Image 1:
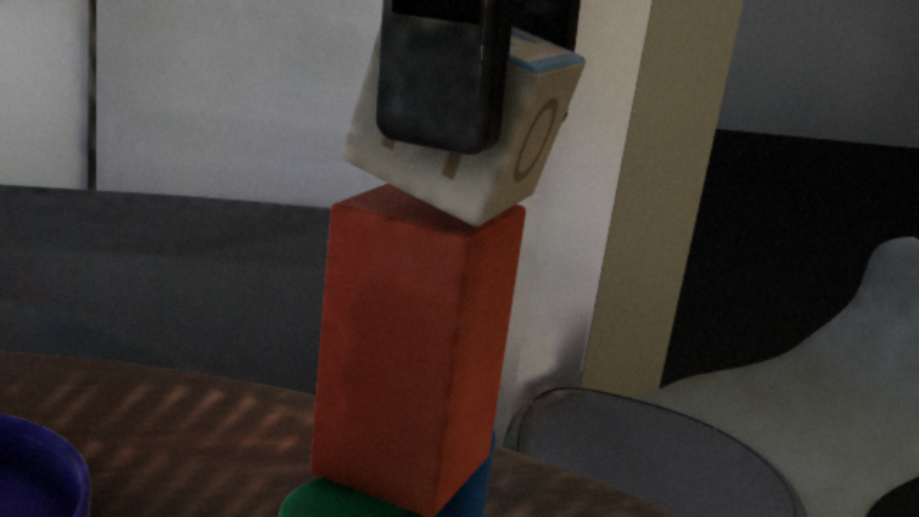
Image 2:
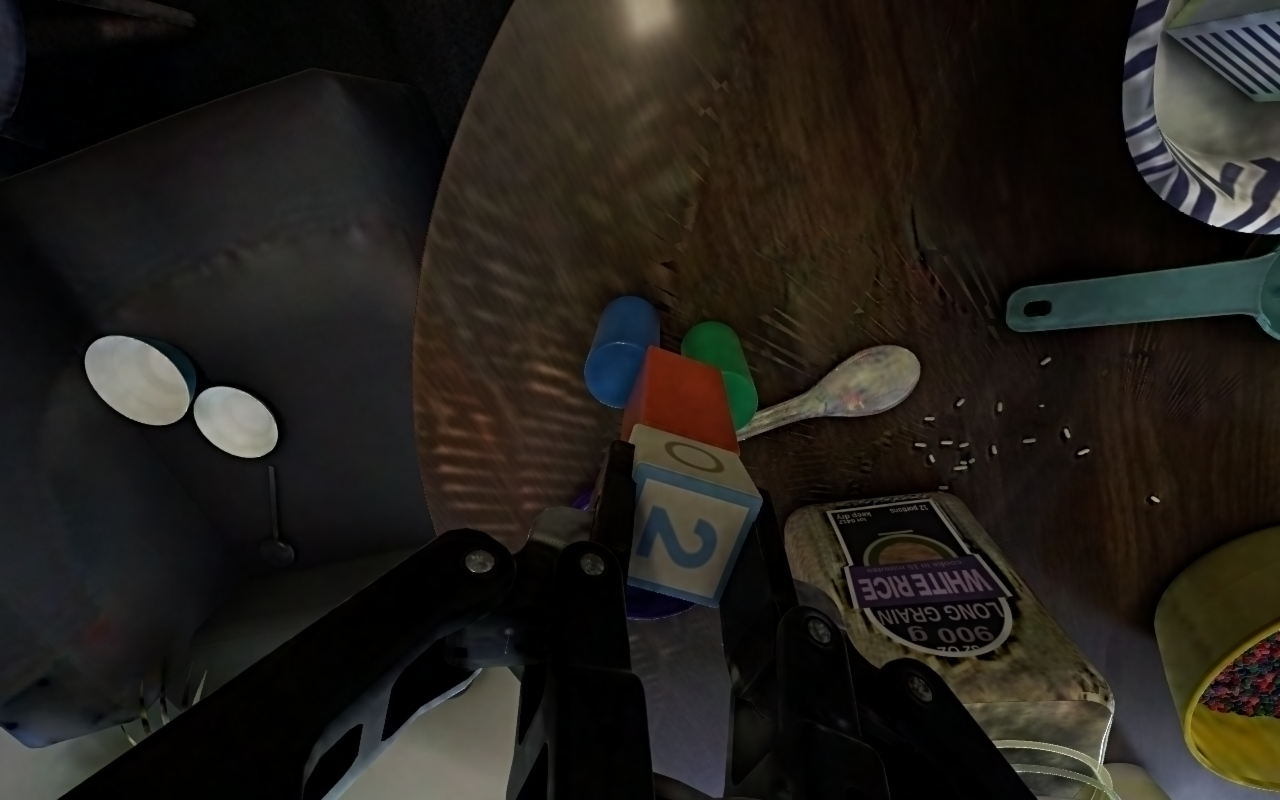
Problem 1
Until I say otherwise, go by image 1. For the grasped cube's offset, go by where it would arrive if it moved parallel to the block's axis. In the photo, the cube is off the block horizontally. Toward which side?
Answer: The right side

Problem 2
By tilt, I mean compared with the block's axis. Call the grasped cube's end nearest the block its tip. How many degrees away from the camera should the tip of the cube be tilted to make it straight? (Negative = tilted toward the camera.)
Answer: -5°

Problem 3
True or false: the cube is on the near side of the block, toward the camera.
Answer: False

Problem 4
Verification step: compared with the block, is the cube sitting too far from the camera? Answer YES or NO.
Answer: YES

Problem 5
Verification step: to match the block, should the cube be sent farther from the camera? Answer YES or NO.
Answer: NO

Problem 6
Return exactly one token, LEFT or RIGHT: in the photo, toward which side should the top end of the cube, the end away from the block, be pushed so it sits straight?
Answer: LEFT
